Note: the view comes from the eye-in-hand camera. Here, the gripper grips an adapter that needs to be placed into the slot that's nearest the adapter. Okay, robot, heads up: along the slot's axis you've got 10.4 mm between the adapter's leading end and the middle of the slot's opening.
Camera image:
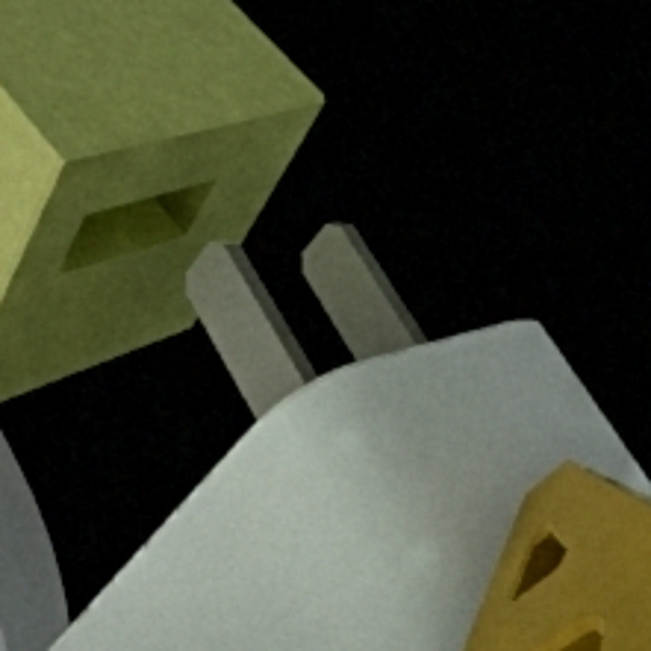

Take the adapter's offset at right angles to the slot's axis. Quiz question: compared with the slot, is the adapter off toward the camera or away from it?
Toward it

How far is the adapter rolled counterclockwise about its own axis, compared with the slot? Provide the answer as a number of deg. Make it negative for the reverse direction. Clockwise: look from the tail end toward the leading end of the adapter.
-1

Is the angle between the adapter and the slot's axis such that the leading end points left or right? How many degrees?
10° right

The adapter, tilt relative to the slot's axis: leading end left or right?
right

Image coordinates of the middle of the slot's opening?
[139, 225]

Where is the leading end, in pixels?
[265, 246]

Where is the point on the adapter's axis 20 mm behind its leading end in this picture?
[392, 458]

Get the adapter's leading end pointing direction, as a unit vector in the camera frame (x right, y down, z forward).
[-0.49, -0.76, 0.42]

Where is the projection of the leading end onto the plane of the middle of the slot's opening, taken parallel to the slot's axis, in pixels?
[188, 160]
